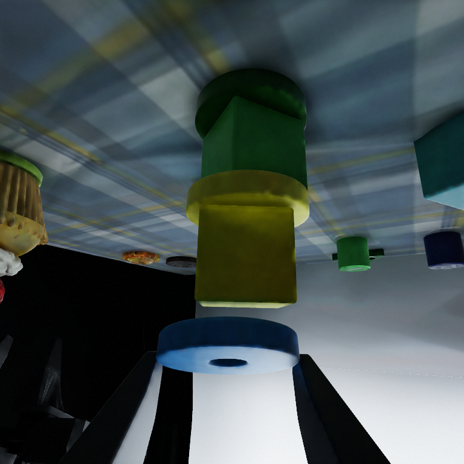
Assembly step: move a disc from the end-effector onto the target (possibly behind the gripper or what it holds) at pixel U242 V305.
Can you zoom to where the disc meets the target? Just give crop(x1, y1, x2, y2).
crop(130, 204, 390, 464)
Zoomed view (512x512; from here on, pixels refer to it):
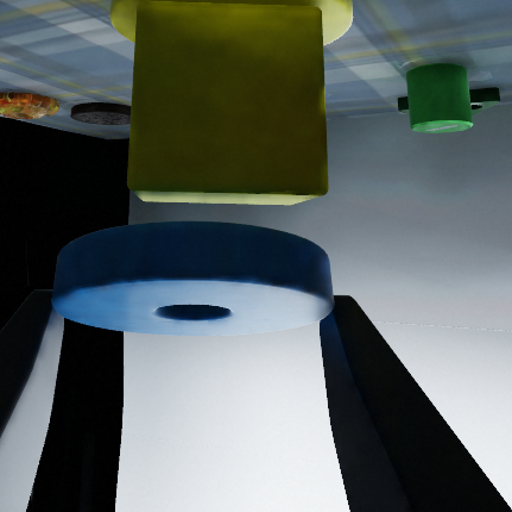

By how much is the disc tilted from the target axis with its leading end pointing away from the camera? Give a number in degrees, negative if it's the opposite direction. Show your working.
If it were straight, the disc would be seen about 92° from end-on
It's seen about 75° from end-on
Its back end leans 92 - 75 = 17° towards the camera, so its leading end points away from the camera
=> +17

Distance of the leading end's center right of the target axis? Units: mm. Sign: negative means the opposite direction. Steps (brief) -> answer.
Leading end at (193, 263), target at (221, 200)
Gap along the axis ≈ 10.2 mm
Pushed straight on, it lands at (194, 199)
Its miss has a component of 26.8 px left
Scale that way ≈ 5.89 px/mm
Offset = 26.8 / 5.89 = 4.6 mm
=> -4.6
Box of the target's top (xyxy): [125, 190, 332, 207]
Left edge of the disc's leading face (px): (60, 262)
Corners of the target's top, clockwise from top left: (125, 190), (332, 195), (293, 207), (137, 203)
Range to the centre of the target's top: 10.5 cm
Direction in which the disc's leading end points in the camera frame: [0.01, -0.83, 0.55]
